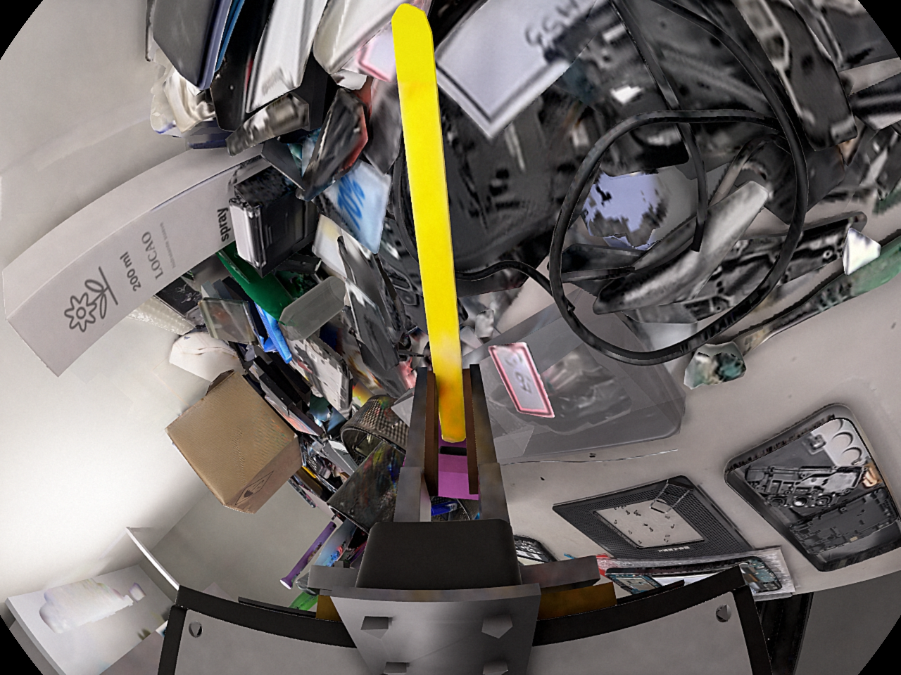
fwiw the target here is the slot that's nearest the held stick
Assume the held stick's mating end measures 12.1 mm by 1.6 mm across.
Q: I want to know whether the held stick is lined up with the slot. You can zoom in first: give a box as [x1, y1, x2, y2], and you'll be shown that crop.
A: [400, 380, 500, 480]
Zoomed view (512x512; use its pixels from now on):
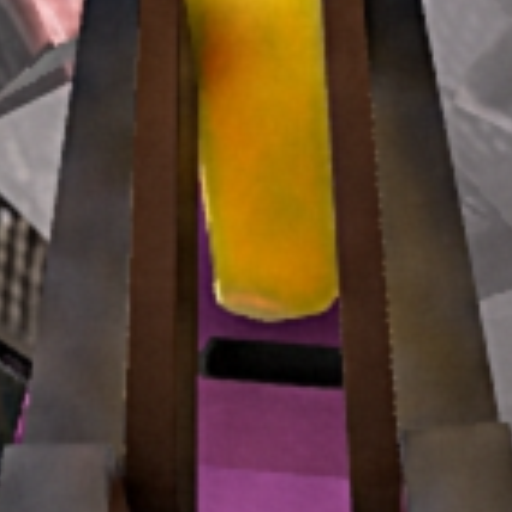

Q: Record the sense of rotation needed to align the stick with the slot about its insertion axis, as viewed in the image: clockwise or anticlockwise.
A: clockwise

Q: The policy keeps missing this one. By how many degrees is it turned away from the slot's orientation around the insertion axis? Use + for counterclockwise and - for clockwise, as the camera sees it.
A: 8°

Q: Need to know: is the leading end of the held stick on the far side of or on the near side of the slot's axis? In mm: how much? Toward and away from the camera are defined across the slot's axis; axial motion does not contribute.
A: far side, 2.3 mm

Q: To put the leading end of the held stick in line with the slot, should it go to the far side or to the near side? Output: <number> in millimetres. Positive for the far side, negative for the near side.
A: -2.3

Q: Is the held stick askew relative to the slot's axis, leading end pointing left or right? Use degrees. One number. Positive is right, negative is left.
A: -1

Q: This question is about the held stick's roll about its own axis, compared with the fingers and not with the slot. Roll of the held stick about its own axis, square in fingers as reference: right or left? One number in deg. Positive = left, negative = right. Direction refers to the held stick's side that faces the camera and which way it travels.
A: 2

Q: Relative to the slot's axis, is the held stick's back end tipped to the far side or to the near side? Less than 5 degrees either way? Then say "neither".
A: neither

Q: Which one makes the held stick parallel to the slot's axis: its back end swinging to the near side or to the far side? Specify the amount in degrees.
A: near side, 1 degree

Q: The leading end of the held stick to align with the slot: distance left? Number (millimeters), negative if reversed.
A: 0.4

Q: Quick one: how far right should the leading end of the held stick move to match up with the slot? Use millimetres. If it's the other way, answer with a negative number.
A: -0.4
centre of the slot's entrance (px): (284, 364)
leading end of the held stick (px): (282, 318)
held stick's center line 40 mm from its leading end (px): (249, 31)
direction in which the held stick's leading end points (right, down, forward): [0.07, 0.76, 0.64]
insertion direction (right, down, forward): [0.08, 0.76, 0.65]
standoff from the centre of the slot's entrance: 4.4 mm
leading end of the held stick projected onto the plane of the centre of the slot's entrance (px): (285, 343)
